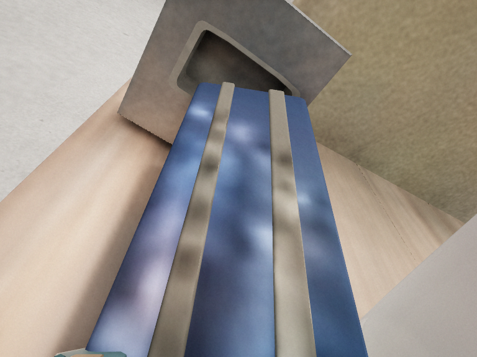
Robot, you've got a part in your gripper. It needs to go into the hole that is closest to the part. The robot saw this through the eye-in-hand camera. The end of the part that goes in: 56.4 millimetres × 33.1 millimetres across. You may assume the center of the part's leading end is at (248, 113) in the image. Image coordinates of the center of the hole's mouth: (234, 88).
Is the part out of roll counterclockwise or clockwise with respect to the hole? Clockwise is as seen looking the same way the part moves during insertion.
Counterclockwise

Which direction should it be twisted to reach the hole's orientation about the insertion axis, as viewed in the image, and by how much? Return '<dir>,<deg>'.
clockwise,25.7

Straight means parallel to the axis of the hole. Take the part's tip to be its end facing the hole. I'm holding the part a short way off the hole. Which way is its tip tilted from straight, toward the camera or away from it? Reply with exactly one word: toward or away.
toward

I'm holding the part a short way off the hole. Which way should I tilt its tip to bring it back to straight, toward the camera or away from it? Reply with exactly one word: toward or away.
away

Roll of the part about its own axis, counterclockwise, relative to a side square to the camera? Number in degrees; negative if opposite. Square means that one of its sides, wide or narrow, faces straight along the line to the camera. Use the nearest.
-4.7

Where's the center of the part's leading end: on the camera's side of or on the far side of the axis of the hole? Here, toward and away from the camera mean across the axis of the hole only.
Far side

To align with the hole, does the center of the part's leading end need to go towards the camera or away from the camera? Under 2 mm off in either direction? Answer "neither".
Towards

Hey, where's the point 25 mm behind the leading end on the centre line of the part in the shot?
(246, 139)

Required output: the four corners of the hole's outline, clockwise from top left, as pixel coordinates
(205, 25), (295, 91), (258, 138), (173, 84)

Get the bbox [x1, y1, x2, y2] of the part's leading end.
[197, 77, 306, 145]

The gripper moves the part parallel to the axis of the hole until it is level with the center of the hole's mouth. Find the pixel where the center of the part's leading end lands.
(249, 105)

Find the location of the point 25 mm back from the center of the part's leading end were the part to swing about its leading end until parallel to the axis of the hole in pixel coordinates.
(246, 133)
